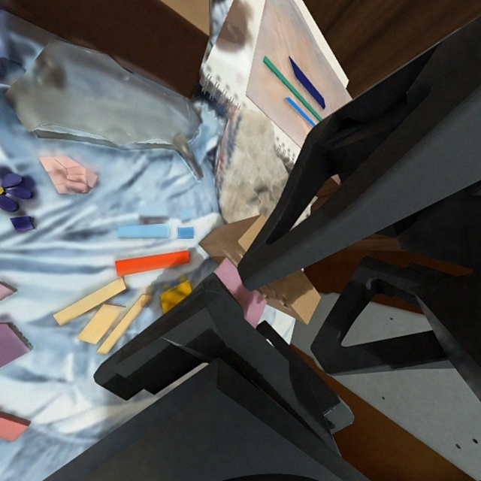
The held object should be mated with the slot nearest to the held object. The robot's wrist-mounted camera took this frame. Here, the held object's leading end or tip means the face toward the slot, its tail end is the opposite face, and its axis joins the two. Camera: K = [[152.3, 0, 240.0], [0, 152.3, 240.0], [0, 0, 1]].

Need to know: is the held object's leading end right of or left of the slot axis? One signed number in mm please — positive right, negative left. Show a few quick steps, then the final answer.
Leading end at x=246, y=280, slot at x=248, y=277
Gap along the axis ≈ 3.1 mm
Pushed straight in, it lands at x=248, y=278
Its miss has a component of 0.3 px right
Scale that way ≈ 0.96 px/mm
Offset = 0.3 / 0.96 = 0.3 mm
So: 0.3
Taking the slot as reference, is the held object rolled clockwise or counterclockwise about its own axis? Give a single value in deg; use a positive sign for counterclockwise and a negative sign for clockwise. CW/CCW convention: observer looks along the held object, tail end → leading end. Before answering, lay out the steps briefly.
Across its leading end, its midline runs from x=225, y=257 to x=266, y=300
Matched to the slot, that would run from x=227, y=257 to x=263, y=300
So it's rolled about 5° counterclockwise
So: 5
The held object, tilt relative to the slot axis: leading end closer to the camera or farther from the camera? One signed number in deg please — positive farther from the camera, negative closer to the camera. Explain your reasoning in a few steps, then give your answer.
If it were straight, the held object would be seen about 77° from end-on
It's seen about 63° from end-on
Its tail end leans 77 - 63 = 14° closer to the camera, so its leading end points farther from the camera
So: 14
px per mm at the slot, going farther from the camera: 0.2
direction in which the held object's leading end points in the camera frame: [0.48, -0.62, 0.61]
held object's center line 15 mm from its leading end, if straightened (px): x=238, y=292
